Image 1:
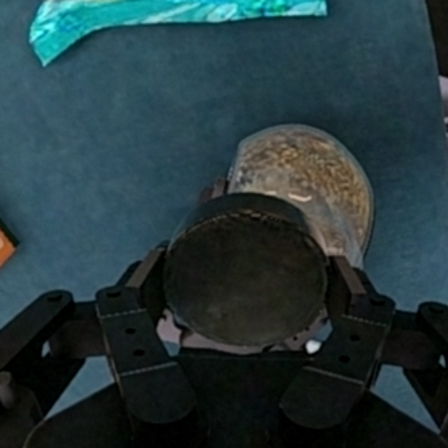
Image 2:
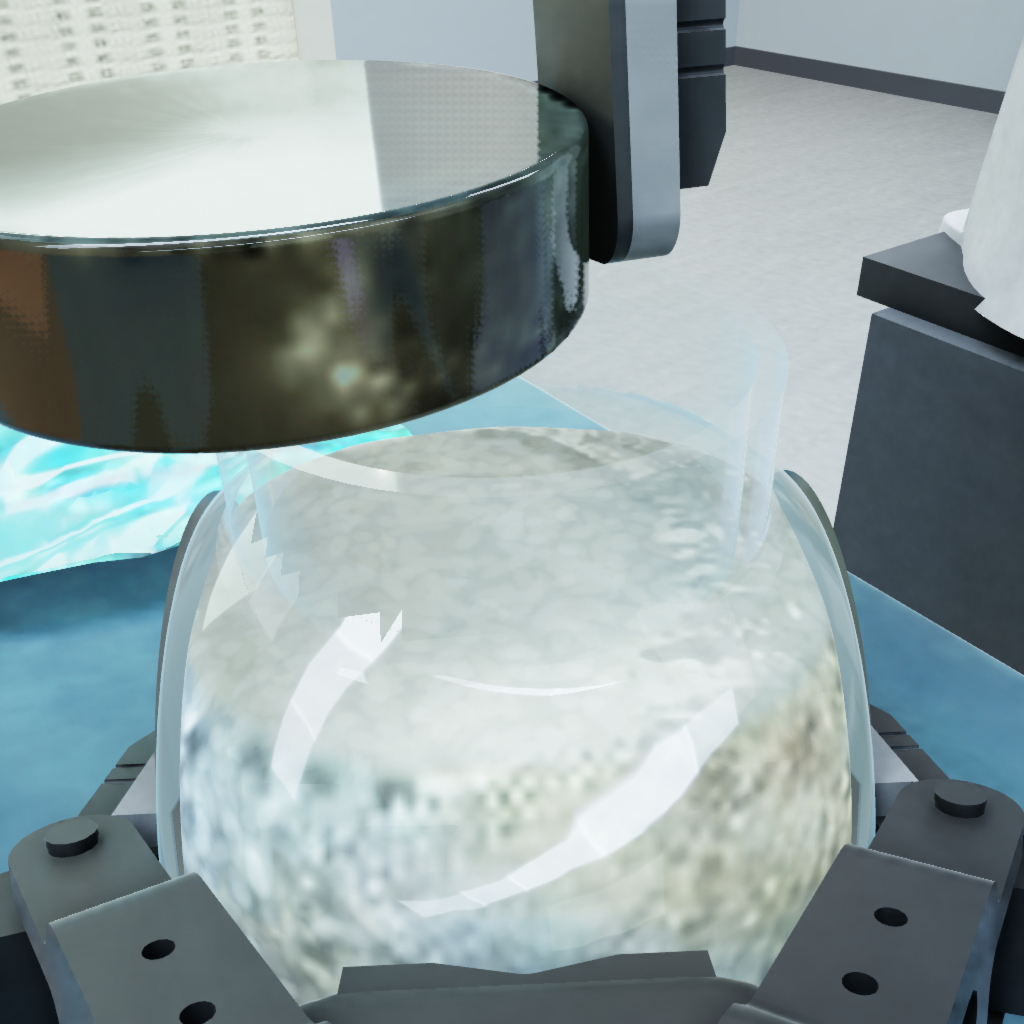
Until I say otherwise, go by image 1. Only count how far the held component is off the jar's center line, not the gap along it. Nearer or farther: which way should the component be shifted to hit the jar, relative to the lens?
Farther
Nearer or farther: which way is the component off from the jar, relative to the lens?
Nearer
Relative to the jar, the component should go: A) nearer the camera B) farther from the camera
B
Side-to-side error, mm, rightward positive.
-20.0 mm
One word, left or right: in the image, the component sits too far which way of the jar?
left
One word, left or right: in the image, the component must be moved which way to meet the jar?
right
